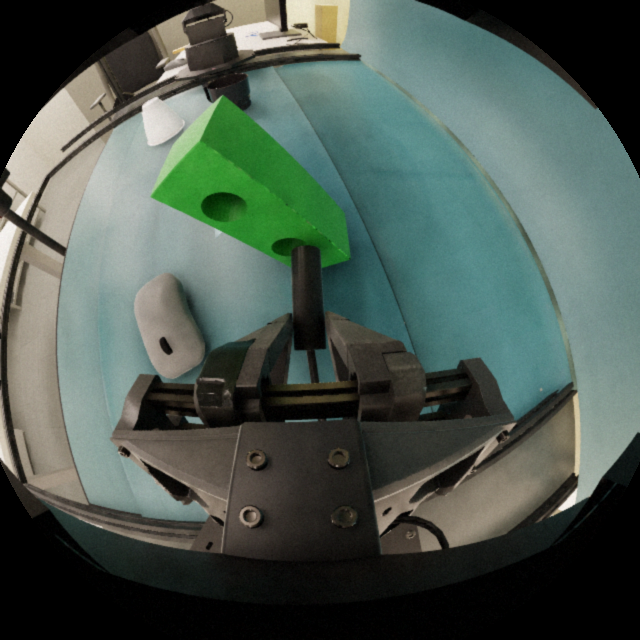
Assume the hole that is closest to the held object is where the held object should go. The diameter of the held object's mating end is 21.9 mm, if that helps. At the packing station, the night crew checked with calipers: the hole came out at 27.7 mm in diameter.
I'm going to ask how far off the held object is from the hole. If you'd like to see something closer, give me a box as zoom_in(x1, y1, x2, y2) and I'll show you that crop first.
zoom_in(230, 220, 380, 370)
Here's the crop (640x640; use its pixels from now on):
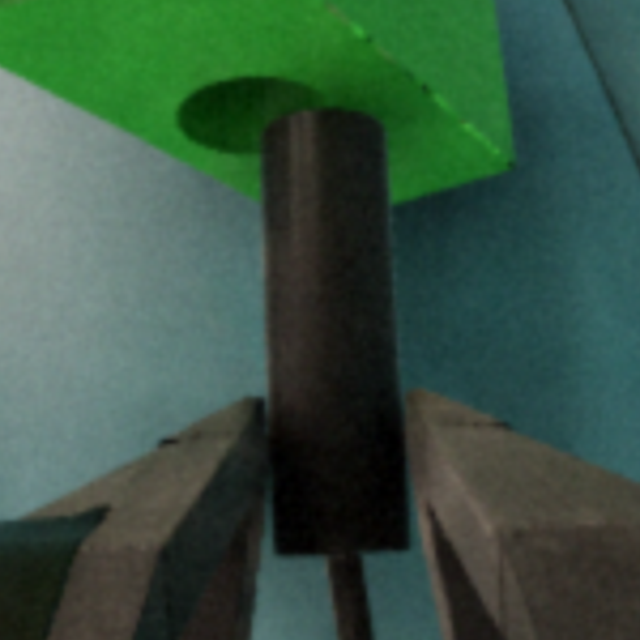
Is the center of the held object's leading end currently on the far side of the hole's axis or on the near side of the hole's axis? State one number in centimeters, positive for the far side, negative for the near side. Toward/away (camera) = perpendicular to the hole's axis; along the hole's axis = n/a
-0.10
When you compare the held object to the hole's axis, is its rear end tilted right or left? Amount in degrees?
0°
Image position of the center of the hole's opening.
[255, 118]
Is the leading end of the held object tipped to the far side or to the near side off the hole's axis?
near side
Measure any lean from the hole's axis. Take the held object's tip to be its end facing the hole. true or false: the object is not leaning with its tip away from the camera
true
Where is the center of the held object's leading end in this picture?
[322, 132]
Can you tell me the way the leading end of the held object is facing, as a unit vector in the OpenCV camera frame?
[-0.06, -0.99, 0.13]
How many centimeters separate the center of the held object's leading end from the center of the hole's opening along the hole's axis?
0.40 cm
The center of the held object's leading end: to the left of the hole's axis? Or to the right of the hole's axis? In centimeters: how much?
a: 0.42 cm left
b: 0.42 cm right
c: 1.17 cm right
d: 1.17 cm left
c
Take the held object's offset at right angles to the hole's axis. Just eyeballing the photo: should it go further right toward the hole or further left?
It should go further left.
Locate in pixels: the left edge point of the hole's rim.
[176, 122]
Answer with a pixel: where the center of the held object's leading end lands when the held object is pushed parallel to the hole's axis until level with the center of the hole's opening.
[322, 113]
